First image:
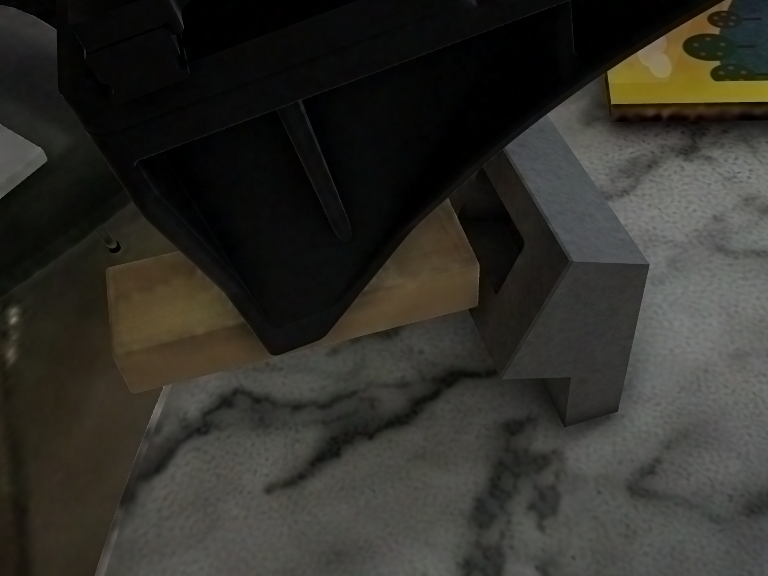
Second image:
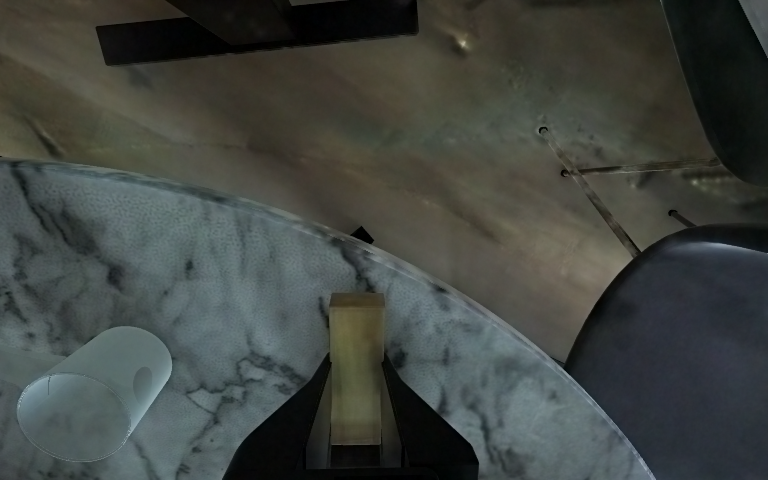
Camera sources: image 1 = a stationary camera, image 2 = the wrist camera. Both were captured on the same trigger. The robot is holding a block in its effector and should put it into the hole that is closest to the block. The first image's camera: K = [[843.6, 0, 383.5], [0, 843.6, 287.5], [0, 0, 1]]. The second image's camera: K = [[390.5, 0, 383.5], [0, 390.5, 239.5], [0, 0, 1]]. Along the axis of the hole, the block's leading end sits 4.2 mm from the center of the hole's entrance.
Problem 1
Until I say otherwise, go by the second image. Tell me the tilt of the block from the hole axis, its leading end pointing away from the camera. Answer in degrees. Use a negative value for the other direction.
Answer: -22
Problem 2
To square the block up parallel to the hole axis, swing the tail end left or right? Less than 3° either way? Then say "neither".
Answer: neither
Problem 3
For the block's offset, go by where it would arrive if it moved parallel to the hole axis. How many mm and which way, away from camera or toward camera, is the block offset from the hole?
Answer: 6 mm away from the camera.
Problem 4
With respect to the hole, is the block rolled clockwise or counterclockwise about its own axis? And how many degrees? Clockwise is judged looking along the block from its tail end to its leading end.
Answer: clockwise, 1°
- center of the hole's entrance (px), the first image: (488, 229)
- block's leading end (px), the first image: (461, 246)
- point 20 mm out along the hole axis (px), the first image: (405, 224)
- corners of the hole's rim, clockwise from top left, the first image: (481, 164), (525, 243), (496, 296), (456, 217)
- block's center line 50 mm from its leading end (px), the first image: (238, 301)
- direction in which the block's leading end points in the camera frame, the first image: [0.96, -0.24, 0.13]
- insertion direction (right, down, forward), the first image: [0.92, 0.02, 0.40]
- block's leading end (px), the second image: (356, 434)
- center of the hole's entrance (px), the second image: (355, 450)
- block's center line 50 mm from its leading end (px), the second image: (357, 348)
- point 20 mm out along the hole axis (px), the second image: (354, 431)
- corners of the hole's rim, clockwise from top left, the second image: (330, 435), (380, 433), (381, 465), (328, 467)
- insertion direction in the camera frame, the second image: [-0.04, 0.77, 0.63]
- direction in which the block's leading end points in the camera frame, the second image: [-0.03, 0.95, 0.30]
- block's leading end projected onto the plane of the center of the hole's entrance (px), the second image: (356, 438)
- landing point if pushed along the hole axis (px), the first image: (477, 247)
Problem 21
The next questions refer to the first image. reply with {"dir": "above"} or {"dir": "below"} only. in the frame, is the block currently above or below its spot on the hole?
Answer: {"dir": "below"}
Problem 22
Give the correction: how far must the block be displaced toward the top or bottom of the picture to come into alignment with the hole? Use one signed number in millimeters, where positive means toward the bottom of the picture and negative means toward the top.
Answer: -4 mm
